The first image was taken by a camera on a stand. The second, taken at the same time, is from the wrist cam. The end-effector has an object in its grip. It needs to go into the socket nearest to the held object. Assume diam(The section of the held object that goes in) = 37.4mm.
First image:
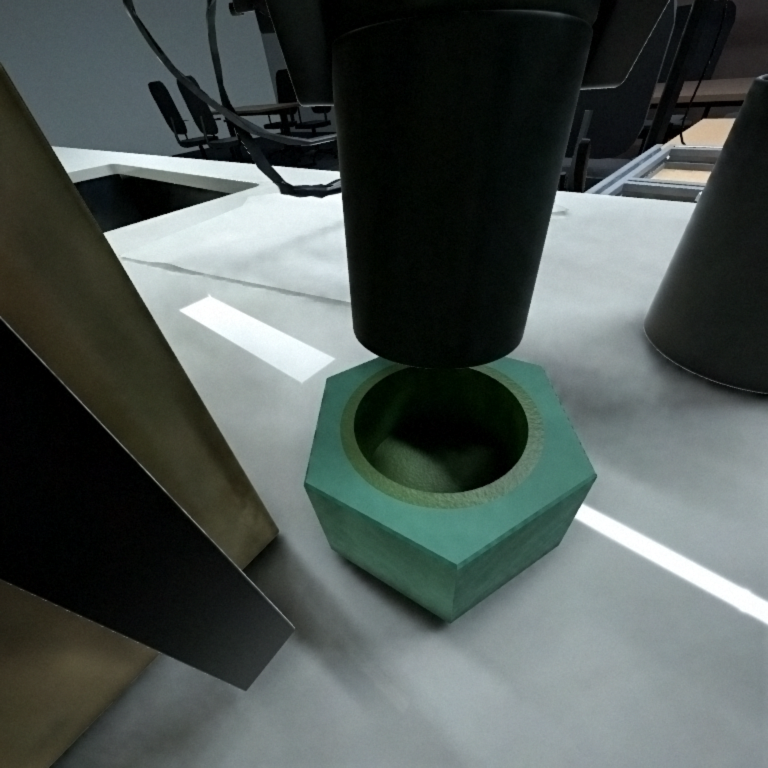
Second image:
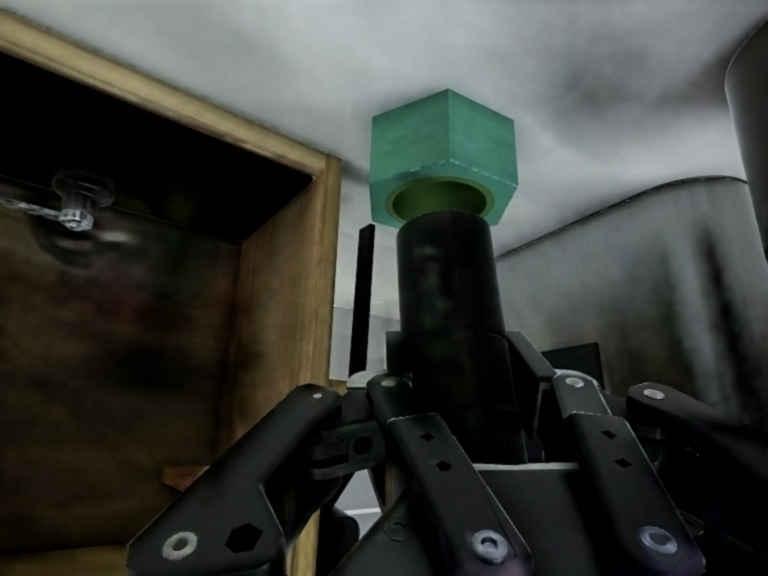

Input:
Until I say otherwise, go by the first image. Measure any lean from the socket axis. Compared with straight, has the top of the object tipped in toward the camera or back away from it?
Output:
It has tipped 6.5 degrees back away from the camera.
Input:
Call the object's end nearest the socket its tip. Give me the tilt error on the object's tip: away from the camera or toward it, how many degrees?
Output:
Toward the camera, 6.5°
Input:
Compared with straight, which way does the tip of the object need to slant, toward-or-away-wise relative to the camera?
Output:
Away from the camera
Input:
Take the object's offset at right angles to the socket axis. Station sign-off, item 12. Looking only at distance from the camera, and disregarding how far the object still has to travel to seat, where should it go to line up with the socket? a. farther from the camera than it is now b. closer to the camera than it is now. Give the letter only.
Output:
b
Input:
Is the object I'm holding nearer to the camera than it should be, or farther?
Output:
It's farther than it should be.
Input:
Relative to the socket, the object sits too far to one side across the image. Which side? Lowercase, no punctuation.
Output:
left
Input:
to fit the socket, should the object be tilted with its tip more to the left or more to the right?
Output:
right
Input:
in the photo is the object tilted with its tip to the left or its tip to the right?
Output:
left
